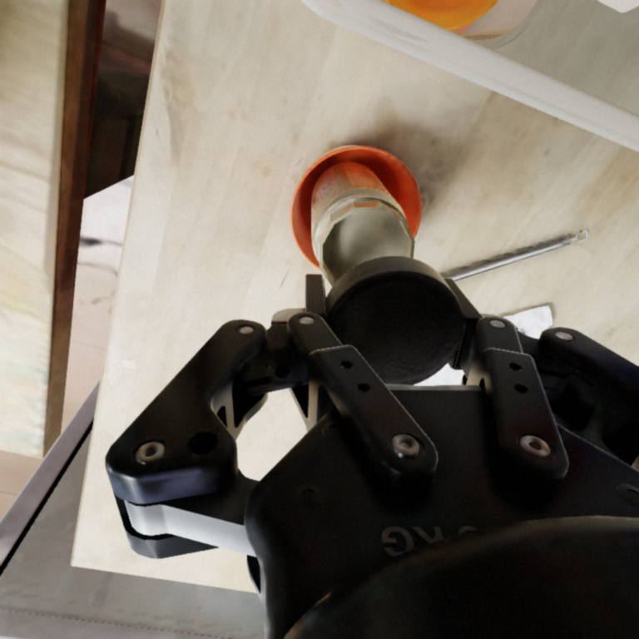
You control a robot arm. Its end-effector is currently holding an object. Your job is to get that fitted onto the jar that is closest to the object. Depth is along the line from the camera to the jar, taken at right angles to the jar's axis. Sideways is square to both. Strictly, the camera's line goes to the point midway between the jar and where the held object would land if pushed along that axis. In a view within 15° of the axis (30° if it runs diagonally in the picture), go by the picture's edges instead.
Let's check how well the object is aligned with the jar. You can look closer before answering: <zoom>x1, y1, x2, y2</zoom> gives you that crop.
<zoom>220, 150, 460, 390</zoom>
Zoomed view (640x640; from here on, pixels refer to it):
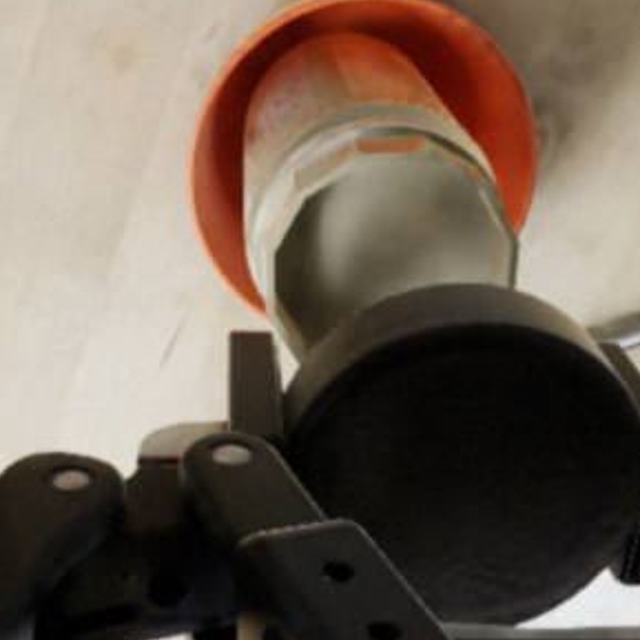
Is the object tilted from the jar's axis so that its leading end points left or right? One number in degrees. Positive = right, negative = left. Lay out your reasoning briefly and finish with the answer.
Leading end at (443, 441)
10 mm back along its center line: (456, 478)
If it were straight, that would be at (457, 478)
The difference has a component of 0.9 px left
At about 7.6 px/mm, that's 0.9 / 7.6 = 0.1 mm
Its rear end leans asin(0.1 / 10) = 1° that way, so its leading end points right
=> +1
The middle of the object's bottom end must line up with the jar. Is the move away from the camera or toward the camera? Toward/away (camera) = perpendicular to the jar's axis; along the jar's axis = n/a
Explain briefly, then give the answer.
Leading end at (443, 441), jar at (391, 278)
Gap along the axis ≈ 35.7 mm
Pushed straight on, it lands at (404, 339)
Its miss has a component of 60.6 px away from the camera
Scale that way ≈ 5.43 px/mm
Offset = 60.6 / 5.43 = 11.2 mm
=> Toward
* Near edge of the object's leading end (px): (384, 293)
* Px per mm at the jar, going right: 6.1
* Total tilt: 1 degree
